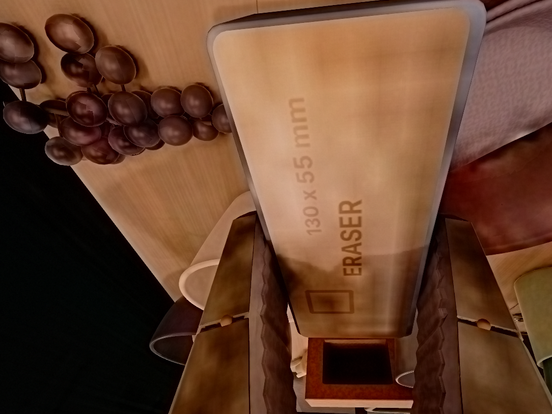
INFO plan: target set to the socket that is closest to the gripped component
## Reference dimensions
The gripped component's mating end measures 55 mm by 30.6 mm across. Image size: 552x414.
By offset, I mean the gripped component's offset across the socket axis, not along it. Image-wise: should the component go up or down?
Up

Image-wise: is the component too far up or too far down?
Too far down

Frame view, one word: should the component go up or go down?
up

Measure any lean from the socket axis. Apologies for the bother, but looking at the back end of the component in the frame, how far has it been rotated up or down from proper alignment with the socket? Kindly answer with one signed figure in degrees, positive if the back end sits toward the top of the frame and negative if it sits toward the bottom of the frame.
+7.9°

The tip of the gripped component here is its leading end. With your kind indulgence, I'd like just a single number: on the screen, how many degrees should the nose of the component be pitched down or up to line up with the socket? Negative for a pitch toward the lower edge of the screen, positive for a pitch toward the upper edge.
+7.9°

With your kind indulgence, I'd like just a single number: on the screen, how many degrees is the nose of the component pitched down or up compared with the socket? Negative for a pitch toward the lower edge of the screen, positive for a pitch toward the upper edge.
-7.9°
